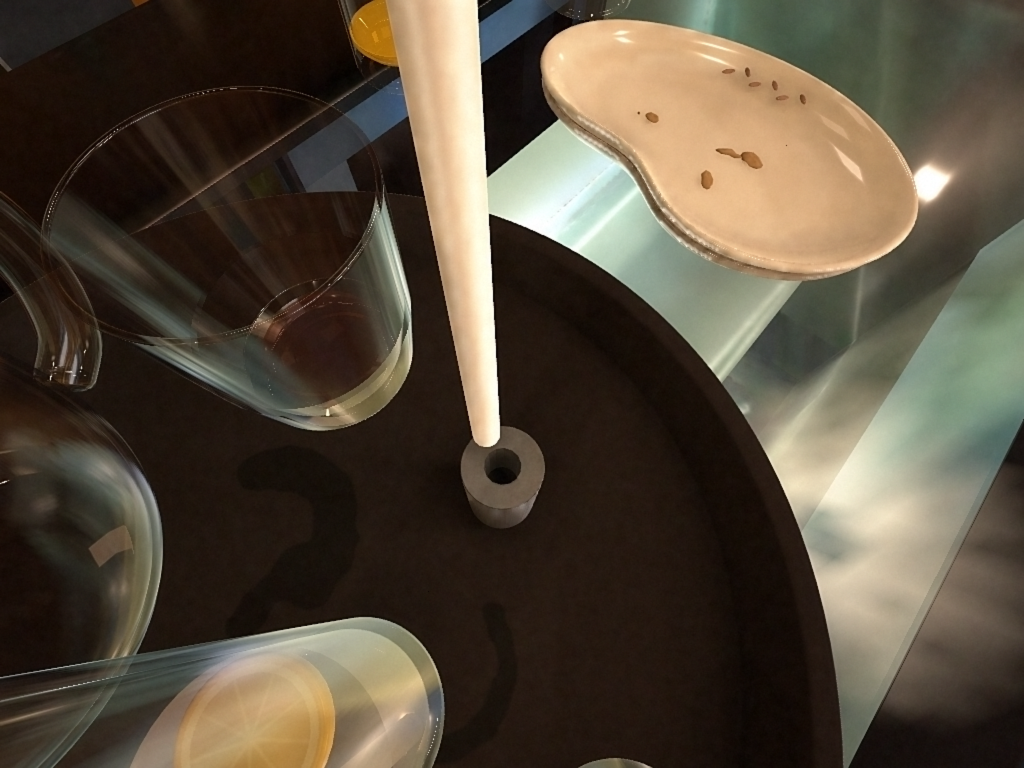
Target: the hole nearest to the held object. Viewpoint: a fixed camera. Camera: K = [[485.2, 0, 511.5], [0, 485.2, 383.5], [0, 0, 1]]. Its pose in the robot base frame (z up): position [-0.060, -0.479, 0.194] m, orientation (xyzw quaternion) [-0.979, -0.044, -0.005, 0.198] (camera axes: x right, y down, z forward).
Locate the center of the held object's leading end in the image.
(486, 434)
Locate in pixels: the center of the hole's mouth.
(502, 466)
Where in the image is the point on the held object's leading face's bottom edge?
(486, 447)
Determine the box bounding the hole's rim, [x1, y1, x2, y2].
[484, 447, 521, 484]
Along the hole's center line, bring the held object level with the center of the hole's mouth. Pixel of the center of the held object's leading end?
(486, 440)
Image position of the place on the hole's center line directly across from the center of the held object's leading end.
(502, 460)
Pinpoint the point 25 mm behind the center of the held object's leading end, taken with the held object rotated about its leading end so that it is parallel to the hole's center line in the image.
(484, 404)
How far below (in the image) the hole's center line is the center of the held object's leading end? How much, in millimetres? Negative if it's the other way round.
-8
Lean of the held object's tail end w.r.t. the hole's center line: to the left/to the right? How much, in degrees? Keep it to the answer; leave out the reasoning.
left, 1°
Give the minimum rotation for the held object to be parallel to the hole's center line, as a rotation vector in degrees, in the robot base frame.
[3, 2, 0]
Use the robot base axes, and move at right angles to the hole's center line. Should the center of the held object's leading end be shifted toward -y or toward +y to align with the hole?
-y
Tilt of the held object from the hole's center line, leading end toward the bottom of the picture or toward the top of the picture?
down
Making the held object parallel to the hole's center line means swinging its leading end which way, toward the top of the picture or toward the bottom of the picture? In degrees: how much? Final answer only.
up, 3°
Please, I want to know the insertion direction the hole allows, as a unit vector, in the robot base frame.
[0.00, 0.00, -1.00]
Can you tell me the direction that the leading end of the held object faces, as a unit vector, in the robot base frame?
[0.03, -0.06, -1.00]
